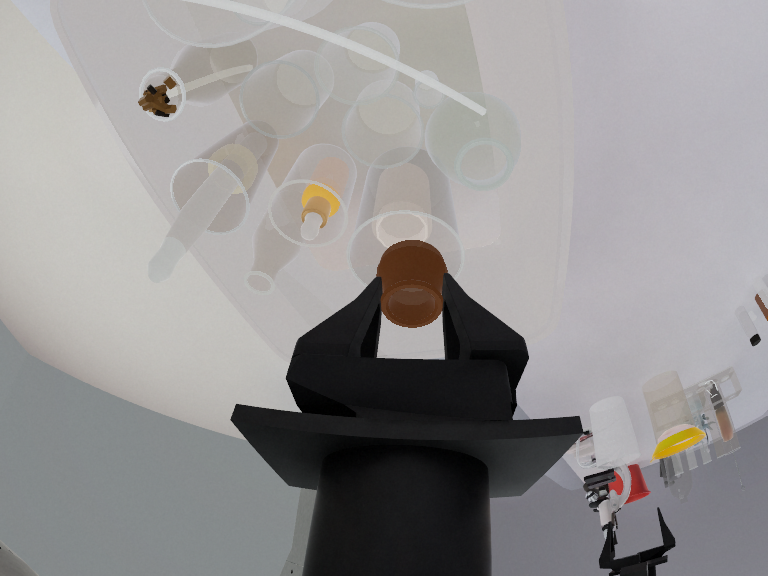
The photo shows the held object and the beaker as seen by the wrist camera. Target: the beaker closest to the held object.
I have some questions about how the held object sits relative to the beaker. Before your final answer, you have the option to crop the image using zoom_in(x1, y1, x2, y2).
zoom_in(300, 160, 510, 370)
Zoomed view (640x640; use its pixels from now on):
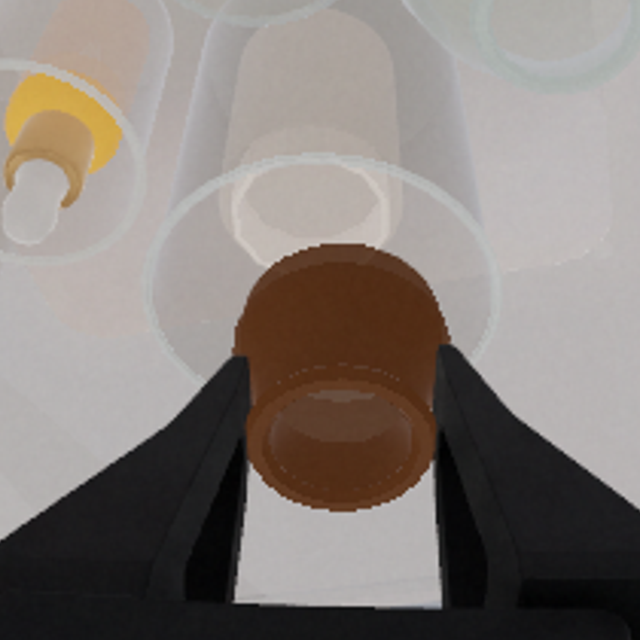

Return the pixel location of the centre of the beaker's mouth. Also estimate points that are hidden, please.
(321, 307)

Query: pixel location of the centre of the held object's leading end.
(341, 326)

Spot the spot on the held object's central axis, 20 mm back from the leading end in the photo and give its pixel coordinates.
(341, 395)

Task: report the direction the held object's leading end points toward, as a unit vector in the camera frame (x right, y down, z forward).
[0.07, -0.66, 0.75]

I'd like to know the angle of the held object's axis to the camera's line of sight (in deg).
37.6

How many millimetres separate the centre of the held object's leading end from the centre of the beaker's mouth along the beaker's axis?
5.6 mm

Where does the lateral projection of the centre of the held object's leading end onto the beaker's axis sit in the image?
(320, 327)

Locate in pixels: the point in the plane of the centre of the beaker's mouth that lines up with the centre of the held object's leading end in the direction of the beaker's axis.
(342, 307)

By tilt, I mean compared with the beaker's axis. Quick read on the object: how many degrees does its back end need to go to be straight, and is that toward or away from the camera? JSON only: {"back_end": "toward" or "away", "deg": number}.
{"back_end": "away", "deg": 5.7}

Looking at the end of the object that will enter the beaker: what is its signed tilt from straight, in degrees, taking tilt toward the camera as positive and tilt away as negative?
-5.7°

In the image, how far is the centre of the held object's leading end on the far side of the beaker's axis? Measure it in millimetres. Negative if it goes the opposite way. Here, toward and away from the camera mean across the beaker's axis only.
-0.2
